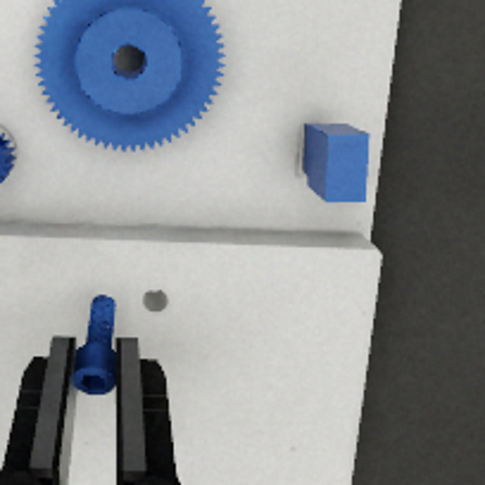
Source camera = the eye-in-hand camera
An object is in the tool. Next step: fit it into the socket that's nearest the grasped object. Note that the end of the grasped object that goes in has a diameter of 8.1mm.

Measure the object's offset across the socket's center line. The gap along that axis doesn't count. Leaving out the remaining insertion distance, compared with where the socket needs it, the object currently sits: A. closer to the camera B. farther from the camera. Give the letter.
A
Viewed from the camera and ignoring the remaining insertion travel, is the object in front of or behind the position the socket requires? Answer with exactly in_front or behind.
in_front
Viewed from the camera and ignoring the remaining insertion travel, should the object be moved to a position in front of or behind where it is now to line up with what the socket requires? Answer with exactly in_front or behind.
behind
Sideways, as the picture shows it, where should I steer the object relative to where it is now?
Further right
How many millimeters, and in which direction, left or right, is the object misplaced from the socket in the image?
17.6 mm, left
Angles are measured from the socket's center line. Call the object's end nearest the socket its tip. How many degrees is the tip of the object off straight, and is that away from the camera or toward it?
16.8°, toward the camera
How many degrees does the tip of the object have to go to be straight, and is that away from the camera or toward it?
16.8°, away from the camera
